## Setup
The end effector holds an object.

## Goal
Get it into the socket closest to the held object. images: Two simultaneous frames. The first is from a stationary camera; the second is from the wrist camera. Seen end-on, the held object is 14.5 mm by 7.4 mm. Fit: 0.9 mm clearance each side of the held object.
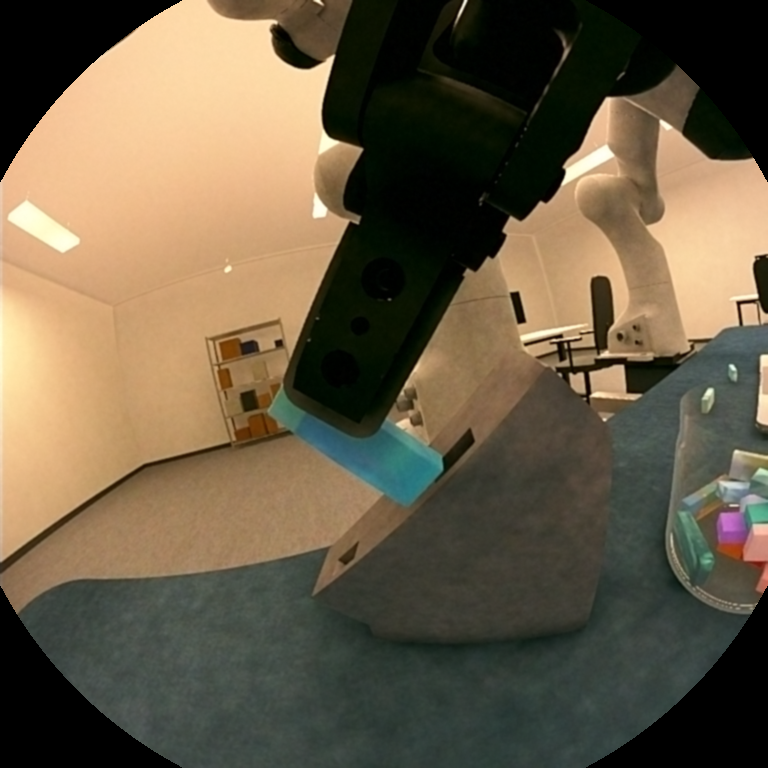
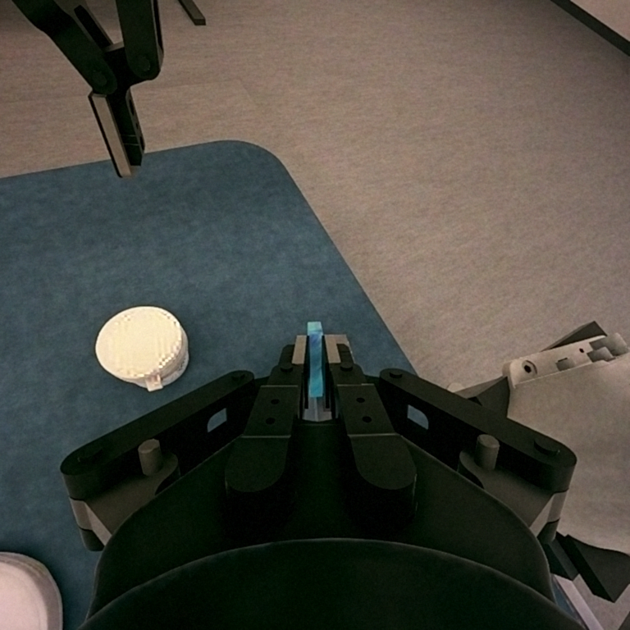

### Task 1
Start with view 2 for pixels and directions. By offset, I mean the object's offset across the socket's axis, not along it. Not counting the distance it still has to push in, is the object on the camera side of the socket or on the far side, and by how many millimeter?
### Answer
On the far side, 6 mm.
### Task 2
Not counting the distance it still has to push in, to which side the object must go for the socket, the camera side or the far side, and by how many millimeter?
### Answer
To the camera side, 6 mm.
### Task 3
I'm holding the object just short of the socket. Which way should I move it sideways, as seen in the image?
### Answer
Right.
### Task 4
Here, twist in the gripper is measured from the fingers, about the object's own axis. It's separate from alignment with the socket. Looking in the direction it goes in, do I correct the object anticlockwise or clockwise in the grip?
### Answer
clockwise
